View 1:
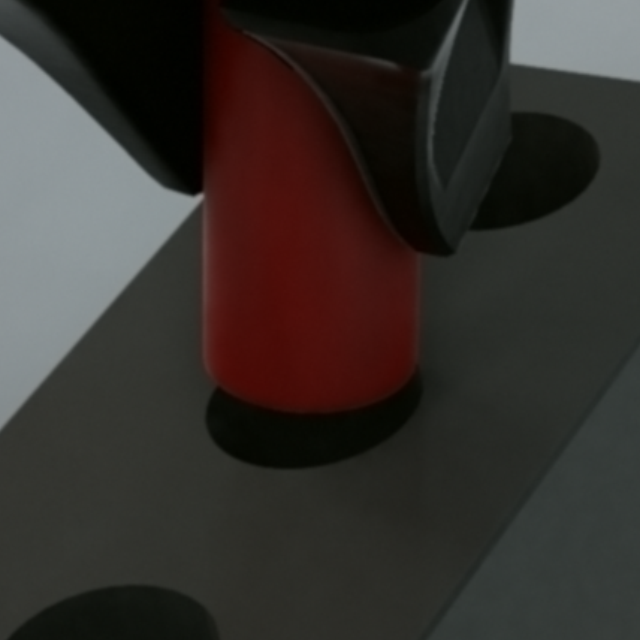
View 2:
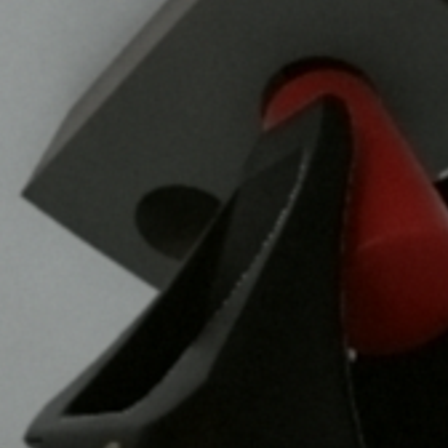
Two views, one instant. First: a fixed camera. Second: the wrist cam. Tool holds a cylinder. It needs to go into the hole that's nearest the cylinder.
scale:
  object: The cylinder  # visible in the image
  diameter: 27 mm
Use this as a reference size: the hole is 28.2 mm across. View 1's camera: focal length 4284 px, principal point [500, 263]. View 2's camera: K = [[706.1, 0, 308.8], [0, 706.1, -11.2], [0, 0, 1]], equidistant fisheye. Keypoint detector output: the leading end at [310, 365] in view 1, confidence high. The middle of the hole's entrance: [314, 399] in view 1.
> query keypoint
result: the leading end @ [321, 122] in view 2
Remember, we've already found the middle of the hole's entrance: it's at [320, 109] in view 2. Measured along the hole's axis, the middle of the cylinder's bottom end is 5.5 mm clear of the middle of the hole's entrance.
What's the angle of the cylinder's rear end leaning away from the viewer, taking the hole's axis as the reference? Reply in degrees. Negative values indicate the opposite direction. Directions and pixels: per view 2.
-5
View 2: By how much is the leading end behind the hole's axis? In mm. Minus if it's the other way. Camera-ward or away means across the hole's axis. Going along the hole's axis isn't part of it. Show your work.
View 2: leading end at [321, 122], hole at [320, 109]
View 1: leading end at [310, 365], hole at [314, 399]
Let g be the gap along the axis, d the offset away from view 2's camera, and s the offset to the right in view 2
s ≈ 0.5 mm
In view 2 it looks 3.1 mm out along the axis: 0.54 g + 0.84 d = 3.1
In view 1 it looks 4.3 mm out along the axis: 0.81 g - 0.58 d + 0.05 s = 4.3
Solving: g = 5.4 mm, d = 0.2 mm
So: 0.2
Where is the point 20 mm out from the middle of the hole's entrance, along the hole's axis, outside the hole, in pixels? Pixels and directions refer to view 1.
[284, 273]
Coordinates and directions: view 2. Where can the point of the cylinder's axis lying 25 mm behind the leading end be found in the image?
[348, 182]
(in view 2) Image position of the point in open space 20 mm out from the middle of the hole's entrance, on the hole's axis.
[318, 160]
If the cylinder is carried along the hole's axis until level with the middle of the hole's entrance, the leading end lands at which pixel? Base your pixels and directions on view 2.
[322, 109]
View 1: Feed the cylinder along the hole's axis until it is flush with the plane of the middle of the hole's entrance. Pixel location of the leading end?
[318, 399]
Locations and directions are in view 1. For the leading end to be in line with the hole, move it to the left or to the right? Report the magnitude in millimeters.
0.5 mm left
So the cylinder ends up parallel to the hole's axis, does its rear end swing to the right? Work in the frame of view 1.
No
